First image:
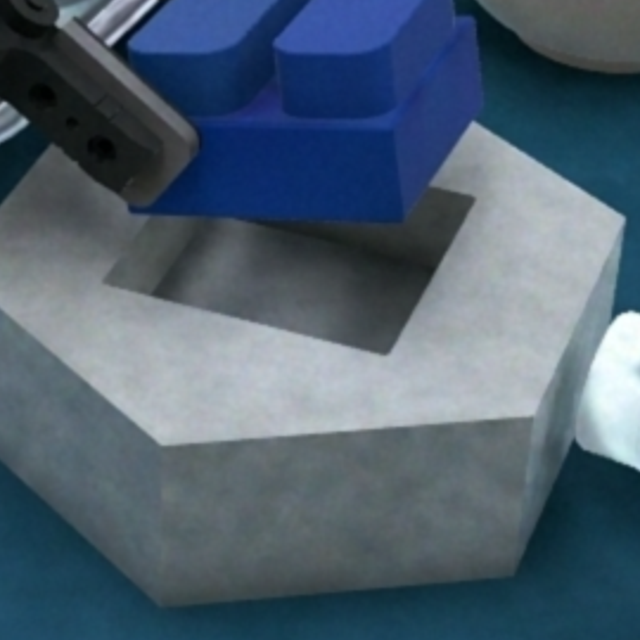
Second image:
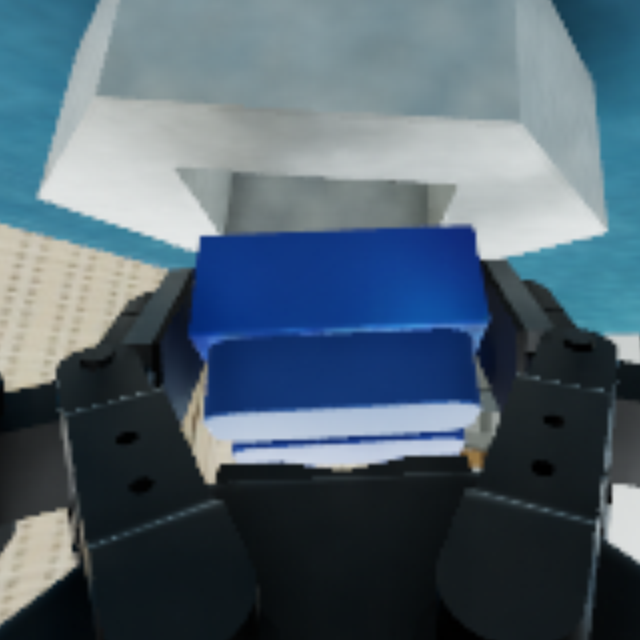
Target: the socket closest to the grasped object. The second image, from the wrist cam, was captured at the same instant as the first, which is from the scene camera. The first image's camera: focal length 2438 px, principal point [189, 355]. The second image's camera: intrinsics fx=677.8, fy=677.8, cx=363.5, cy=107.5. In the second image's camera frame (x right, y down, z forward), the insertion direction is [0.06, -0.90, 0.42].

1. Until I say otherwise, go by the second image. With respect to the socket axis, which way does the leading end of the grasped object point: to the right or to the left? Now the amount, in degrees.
5 degrees left
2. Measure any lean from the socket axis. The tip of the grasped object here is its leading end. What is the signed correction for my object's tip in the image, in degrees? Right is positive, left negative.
5°
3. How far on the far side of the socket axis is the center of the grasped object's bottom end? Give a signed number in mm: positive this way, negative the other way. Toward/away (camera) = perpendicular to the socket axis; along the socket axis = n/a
+0.5
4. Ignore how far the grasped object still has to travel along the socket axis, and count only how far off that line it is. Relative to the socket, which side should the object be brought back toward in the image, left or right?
Left
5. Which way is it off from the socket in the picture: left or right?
Right
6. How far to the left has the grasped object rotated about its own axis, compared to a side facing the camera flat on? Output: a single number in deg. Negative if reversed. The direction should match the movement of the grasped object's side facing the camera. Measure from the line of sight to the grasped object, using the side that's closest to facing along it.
+1
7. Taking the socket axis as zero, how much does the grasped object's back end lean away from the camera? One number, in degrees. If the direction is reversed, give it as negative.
-12
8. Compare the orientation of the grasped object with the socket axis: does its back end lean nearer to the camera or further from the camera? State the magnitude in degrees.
12 degrees nearer
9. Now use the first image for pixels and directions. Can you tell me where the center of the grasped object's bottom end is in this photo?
[310, 161]
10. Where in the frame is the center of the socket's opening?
[293, 239]
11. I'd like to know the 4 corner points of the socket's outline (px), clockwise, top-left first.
[209, 134], [477, 197], [388, 356], [100, 283]
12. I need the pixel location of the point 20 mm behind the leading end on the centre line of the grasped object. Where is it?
[299, 76]
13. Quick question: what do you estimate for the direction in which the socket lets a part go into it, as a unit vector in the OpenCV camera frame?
[-0.01, 0.79, 0.62]
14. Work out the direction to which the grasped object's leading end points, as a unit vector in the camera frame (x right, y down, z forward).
[0.14, 0.87, 0.47]
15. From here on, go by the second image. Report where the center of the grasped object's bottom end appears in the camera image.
[340, 283]
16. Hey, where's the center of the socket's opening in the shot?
[321, 216]
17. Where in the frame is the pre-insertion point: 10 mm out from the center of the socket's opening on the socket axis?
[318, 254]
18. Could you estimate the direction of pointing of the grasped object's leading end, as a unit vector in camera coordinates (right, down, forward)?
[-0.05, -0.80, 0.60]
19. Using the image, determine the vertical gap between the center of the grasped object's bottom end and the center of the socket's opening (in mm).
16.9
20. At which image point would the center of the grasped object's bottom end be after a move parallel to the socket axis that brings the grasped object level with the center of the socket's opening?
[345, 218]
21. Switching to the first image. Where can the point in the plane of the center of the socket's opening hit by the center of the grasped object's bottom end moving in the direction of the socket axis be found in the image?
[306, 224]
